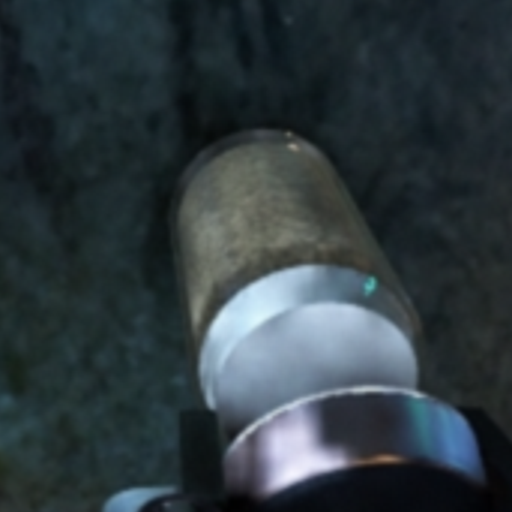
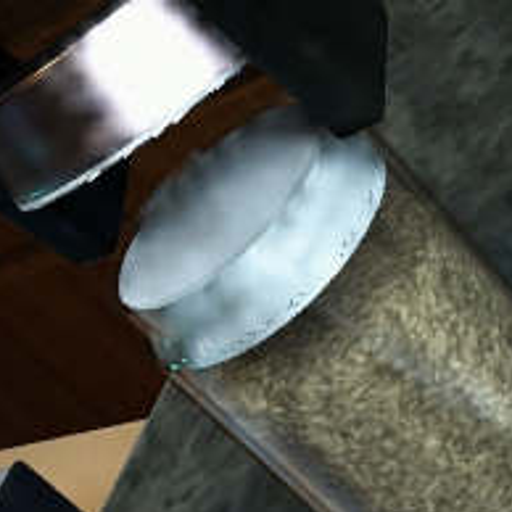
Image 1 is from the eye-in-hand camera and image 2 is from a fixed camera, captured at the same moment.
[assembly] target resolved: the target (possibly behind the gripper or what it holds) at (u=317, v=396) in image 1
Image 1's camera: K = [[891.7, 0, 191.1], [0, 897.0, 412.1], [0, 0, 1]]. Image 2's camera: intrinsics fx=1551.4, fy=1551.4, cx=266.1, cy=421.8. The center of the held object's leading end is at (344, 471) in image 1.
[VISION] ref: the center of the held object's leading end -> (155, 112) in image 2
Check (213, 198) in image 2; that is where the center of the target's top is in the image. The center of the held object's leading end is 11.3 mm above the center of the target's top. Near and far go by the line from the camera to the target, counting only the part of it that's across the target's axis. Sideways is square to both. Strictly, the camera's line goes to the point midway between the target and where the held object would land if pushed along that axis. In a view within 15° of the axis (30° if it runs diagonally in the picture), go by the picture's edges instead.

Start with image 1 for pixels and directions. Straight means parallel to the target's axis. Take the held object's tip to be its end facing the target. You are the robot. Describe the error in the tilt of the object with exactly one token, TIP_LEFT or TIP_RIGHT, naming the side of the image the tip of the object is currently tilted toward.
TIP_RIGHT
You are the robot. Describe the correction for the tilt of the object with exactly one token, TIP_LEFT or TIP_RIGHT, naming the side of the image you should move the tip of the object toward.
TIP_LEFT
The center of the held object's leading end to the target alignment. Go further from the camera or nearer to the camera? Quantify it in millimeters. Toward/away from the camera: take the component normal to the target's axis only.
8.7 mm nearer
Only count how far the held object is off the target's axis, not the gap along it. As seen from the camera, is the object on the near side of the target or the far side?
far
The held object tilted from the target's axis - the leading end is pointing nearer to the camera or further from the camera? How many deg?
13° nearer
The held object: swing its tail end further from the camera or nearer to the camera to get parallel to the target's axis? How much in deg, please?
13° nearer
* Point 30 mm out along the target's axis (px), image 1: (354, 510)
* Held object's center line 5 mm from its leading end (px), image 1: (350, 495)
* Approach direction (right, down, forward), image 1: [-0.07, -0.59, 0.81]
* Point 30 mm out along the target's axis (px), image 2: (54, 34)
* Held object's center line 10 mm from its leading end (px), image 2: (110, 49)
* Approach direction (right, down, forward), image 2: [0.64, 0.61, 0.47]
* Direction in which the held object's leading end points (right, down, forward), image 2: [0.57, 0.76, 0.30]
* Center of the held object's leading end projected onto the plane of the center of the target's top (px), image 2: (210, 170)
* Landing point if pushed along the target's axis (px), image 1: (331, 431)
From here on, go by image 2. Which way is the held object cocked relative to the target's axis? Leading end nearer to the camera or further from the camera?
Nearer
